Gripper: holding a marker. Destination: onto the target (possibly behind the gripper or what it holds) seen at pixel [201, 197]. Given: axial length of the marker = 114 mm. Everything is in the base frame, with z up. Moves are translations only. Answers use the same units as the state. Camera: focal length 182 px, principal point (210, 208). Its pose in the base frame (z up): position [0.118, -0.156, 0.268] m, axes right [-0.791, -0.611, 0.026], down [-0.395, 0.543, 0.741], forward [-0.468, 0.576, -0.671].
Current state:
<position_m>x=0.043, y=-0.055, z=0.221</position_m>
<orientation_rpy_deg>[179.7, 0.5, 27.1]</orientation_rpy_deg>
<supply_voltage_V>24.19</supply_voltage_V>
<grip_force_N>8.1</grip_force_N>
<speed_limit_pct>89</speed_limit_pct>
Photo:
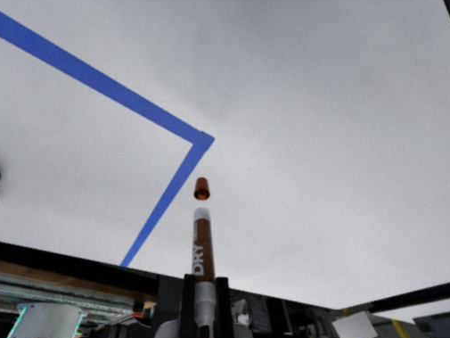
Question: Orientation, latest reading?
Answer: [179.7, 0.5, 27.1]
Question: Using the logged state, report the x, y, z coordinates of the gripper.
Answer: x=0.043, y=-0.055, z=0.221
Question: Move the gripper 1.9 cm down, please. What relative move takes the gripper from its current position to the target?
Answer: x=0.000, y=0.000, z=-0.019
